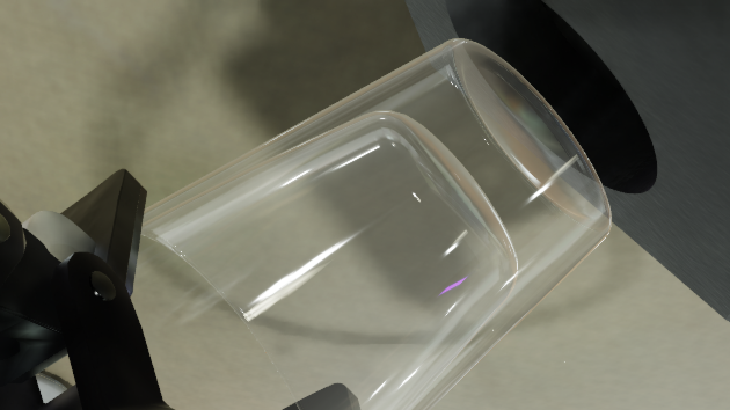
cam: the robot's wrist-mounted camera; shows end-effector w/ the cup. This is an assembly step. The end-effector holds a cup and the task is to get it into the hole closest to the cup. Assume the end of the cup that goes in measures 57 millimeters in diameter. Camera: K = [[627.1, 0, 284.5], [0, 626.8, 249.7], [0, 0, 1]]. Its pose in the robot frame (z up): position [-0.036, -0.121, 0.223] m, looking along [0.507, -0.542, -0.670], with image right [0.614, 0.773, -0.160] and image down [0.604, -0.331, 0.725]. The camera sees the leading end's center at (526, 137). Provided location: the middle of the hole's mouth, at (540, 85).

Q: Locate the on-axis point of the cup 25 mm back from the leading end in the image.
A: (426, 211)
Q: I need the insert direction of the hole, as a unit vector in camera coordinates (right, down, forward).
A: [0.75, -0.65, -0.14]
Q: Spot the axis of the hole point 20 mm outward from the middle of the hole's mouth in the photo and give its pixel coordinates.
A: (463, 150)
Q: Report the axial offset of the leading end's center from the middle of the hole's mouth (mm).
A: 8.9
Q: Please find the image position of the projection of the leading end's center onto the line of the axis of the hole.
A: (505, 114)
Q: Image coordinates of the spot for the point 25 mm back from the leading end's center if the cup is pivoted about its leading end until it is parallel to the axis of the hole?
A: (430, 216)
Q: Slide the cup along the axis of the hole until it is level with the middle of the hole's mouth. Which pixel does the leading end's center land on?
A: (561, 107)
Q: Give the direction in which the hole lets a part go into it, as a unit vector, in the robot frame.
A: [0.00, 0.87, -0.50]
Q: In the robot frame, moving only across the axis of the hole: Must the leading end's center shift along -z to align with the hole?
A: yes
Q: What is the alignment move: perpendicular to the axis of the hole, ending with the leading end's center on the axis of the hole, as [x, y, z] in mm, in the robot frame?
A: [-5.0, -1.9, -3.3]
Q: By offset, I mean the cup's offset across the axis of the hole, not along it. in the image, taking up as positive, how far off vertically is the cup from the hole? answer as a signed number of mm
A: -6.3 mm
